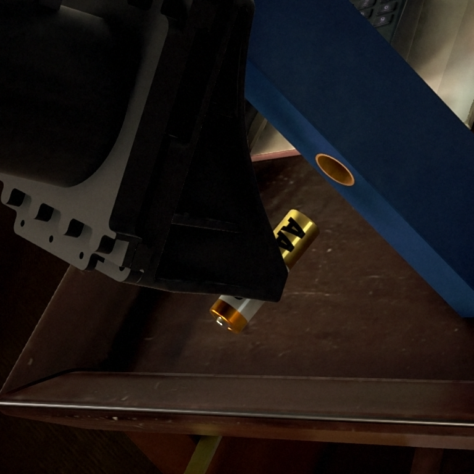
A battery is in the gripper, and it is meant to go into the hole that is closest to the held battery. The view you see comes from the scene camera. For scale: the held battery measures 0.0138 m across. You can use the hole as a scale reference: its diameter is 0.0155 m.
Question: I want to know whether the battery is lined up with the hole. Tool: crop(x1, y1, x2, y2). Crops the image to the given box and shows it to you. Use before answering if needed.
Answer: crop(160, 120, 380, 340)
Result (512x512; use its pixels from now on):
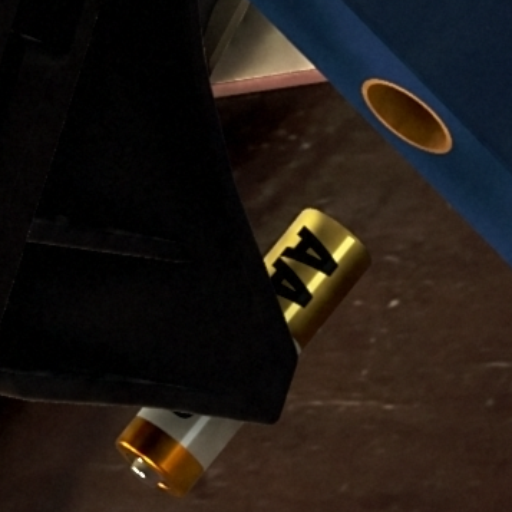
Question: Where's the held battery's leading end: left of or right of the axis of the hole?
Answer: right
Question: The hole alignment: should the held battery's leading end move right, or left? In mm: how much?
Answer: left, 3.0 mm
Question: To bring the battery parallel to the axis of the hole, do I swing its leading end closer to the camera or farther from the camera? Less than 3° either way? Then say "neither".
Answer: farther
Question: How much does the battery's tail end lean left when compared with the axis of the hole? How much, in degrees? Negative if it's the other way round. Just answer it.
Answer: +1
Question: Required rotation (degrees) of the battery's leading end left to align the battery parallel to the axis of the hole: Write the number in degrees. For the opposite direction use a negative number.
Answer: +1
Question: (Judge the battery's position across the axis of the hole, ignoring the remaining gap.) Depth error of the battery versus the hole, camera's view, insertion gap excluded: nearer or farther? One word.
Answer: nearer
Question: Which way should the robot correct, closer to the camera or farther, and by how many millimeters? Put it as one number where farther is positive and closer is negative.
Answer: +1.3 mm
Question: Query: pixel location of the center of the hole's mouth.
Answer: (406, 116)
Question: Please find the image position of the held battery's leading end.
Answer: (339, 234)
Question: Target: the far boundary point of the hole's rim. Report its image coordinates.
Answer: (395, 130)
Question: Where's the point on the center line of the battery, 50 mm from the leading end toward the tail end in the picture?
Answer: (143, 476)
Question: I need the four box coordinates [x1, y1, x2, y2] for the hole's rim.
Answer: [367, 83, 446, 149]
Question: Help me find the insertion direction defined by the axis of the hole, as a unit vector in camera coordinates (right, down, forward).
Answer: [0.59, -0.75, 0.32]
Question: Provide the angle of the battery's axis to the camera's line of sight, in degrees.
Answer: 77°
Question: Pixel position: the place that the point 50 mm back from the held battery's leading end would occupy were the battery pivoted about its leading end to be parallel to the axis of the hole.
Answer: (154, 475)
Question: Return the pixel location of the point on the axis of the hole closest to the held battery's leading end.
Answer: (322, 225)
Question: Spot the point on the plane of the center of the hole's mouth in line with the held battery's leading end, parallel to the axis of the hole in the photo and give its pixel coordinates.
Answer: (423, 125)
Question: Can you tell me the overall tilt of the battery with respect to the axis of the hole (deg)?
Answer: 7°
